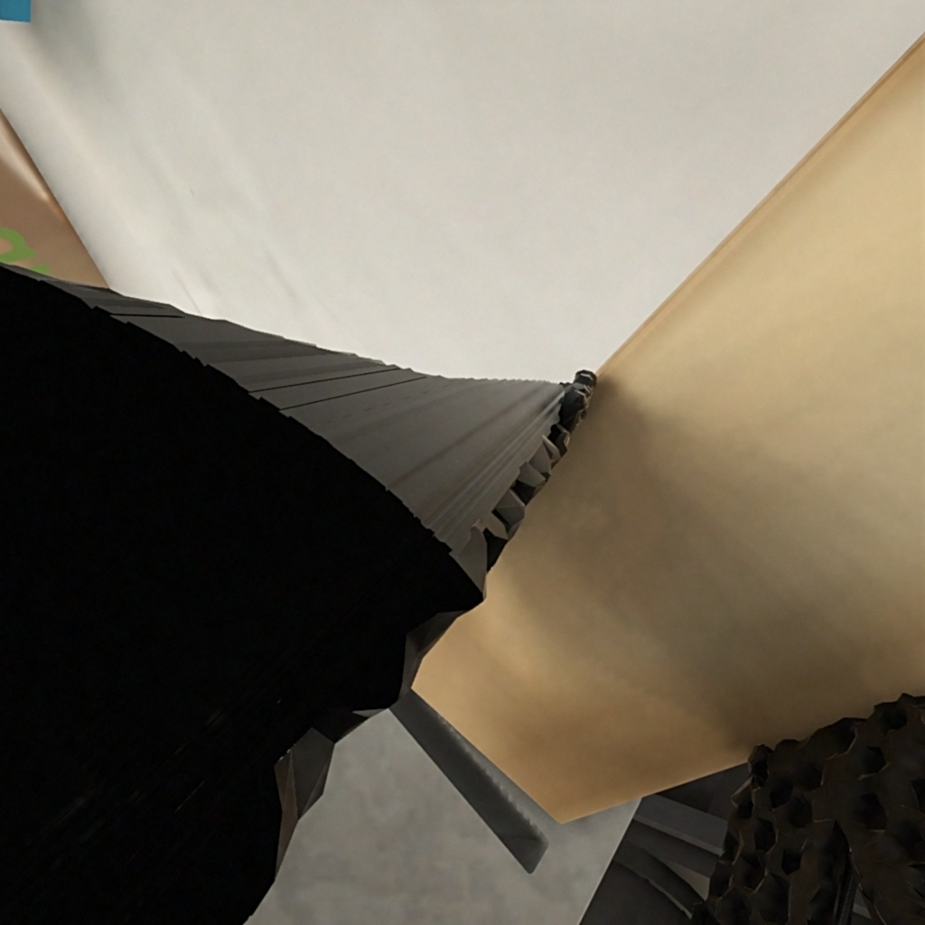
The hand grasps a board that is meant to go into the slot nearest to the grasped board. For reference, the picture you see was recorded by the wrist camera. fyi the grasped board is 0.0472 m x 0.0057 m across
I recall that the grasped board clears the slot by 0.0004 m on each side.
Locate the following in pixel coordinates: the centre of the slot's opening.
[449, 752]
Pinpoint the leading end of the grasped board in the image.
[460, 715]
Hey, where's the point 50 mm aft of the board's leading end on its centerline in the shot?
[690, 571]
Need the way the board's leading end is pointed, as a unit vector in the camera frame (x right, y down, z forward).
[-0.53, 0.60, 0.61]
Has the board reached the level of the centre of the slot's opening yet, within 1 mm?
No
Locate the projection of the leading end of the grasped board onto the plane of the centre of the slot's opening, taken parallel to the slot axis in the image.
[438, 720]
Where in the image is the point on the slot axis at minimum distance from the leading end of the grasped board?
[472, 749]
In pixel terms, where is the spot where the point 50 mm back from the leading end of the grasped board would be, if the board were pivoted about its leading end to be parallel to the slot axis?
[671, 665]
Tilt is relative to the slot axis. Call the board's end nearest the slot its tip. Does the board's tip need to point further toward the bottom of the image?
No
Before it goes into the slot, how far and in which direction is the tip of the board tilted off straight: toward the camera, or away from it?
10° toward the camera
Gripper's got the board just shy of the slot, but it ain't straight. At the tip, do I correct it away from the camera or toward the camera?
Away
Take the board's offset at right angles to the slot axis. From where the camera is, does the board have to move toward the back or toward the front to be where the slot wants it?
back
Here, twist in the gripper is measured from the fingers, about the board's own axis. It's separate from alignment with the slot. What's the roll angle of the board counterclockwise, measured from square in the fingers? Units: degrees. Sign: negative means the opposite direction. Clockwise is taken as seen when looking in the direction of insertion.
+1
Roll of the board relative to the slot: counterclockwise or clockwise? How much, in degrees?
Counterclockwise, 7°
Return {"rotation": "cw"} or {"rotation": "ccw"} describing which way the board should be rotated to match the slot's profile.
{"rotation": "cw"}
